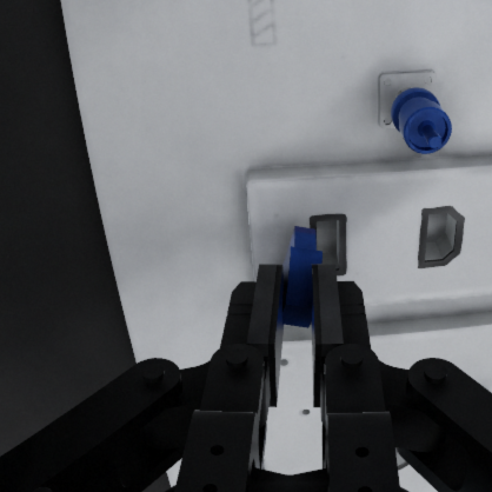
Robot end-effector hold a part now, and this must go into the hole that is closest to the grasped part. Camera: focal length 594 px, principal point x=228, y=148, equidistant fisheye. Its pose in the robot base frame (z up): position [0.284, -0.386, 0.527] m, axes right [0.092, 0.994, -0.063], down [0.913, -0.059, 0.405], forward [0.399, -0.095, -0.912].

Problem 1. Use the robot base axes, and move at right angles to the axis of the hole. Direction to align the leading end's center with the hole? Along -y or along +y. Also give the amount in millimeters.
+y, 9.6 mm
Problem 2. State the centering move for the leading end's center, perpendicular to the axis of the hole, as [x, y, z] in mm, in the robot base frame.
[3.7, 9.6, 0.0]
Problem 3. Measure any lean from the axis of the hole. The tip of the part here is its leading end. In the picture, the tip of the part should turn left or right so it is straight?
left
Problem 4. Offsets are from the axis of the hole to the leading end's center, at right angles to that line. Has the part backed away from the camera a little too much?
No
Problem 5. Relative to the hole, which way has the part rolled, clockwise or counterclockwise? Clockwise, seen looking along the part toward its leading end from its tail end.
Clockwise
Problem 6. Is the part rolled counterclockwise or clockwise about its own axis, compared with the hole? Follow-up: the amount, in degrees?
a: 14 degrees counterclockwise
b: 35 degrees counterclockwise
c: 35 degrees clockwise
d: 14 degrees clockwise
d
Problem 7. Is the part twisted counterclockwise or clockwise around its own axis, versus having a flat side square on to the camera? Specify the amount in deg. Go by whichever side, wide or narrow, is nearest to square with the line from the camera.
Clockwise, 12 degrees
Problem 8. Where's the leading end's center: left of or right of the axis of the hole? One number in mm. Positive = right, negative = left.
-9.3
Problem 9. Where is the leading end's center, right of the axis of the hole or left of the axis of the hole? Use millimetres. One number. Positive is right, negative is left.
-9.3
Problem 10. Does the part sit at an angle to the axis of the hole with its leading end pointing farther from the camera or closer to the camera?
Closer
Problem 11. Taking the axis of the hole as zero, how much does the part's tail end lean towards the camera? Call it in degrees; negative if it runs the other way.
-14
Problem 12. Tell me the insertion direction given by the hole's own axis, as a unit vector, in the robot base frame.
[0.00, 0.00, -1.00]
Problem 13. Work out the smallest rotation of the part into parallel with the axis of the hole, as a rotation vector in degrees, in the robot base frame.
[-3, -15, 0]
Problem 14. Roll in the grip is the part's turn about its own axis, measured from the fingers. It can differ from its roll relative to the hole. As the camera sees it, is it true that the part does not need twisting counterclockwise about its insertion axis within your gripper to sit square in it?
No
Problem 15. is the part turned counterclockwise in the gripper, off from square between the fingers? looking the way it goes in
no
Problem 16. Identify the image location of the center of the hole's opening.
x=328, y=246
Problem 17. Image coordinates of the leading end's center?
x=298, y=247
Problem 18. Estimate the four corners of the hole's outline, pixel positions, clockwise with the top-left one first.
x=316, y=221, x=339, y=219, x=339, y=270, x=317, y=271
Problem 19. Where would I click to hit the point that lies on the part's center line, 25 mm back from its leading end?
x=297, y=312
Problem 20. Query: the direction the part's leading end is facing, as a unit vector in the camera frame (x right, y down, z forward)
[0.09, -0.63, 0.77]
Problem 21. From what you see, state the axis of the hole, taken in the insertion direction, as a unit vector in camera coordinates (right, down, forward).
[0.06, -0.40, 0.91]
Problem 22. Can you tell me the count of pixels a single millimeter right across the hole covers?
3.1
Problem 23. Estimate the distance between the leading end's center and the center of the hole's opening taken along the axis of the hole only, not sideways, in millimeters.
5.0 mm
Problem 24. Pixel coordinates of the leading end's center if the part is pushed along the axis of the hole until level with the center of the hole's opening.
x=298, y=238
